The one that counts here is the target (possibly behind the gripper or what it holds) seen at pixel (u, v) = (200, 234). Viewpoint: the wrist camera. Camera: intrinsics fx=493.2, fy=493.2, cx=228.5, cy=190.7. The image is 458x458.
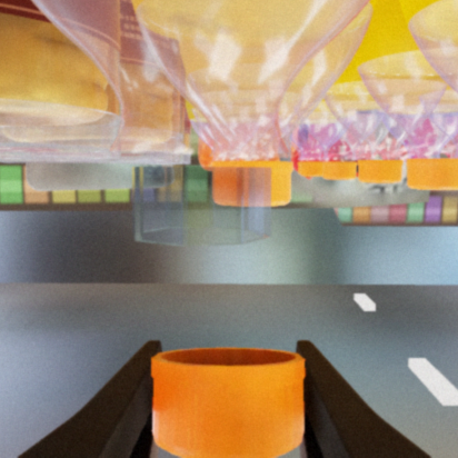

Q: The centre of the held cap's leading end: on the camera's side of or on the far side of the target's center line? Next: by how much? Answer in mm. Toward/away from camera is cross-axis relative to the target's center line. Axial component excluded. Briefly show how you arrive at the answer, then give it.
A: Leading end at (228, 355), target at (200, 234)
Gap along the axis ≈ 26.4 mm
Pushed straight on, it lands at (229, 229)
Its miss has a component of 5.8 px away from the camera
Scale that way ≈ 0.7 px/mm
Offset = 5.8 / 0.7 = 8.3 mm
Answer: 8.3 mm to the far side
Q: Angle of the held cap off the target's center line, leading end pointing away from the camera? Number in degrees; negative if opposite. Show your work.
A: Leading end at (228, 355)
10 mm back along its center line: (228, 407)
If it were straight, that would be at (228, 403)
The difference has a component of 6.1 px towards the camera
At about 2.38 px/mm, that's 6.1 / 2.38 = 2.6 mm
Its rear end leans asin(2.6 / 10) = 15° that way, so its leading end points away from the camera
Answer: 15
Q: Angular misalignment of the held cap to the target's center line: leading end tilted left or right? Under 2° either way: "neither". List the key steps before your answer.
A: Leading end at (228, 355)
10 mm back along its center line: (228, 407)
If it were straight, that would be at (228, 403)
The difference has a component of 0.3 px left
At about 4.87 px/mm, that's 0.3 / 4.87 = 0.1 mm
Its rear end leans asin(0.1 / 10) = 1° that way, so its leading end points right
Answer: neither
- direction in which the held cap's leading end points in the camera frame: [0.00, -0.98, 0.20]
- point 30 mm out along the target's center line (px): (199, 391)
